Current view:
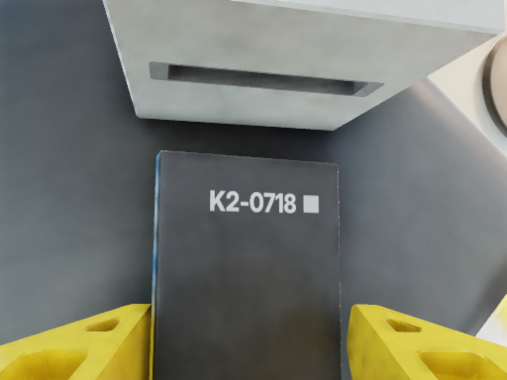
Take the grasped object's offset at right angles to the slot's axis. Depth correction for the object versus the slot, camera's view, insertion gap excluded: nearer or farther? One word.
nearer
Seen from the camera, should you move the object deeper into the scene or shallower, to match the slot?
Shallower
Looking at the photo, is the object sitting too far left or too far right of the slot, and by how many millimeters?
Too far left, 3.7 mm
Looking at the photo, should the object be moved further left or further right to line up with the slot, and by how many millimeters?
Further right, 3.7 mm
